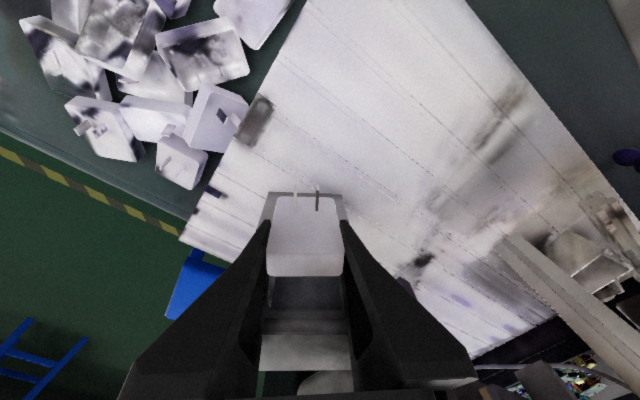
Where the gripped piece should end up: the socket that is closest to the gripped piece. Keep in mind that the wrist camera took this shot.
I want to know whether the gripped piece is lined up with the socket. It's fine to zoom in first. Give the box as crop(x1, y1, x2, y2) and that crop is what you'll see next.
crop(170, 170, 390, 390)
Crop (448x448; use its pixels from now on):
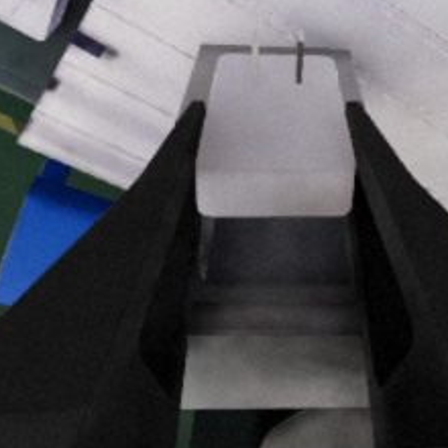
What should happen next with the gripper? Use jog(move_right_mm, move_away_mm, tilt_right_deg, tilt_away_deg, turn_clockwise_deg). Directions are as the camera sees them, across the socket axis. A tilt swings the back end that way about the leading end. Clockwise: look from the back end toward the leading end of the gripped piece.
jog(2.5, -2.2, 1, 0, 1)
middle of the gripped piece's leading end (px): [275, 143]
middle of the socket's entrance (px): [281, 198]
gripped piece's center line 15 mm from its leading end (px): [276, 100]
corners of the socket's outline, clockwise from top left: [223, 135], [339, 138], [361, 285], [197, 284]
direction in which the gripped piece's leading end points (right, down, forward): [-0.06, 0.86, 0.51]
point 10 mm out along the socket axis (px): [282, 173]
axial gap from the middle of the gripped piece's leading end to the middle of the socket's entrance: 20 mm
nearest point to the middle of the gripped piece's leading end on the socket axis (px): [284, 148]
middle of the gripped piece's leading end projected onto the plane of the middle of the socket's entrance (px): [273, 192]
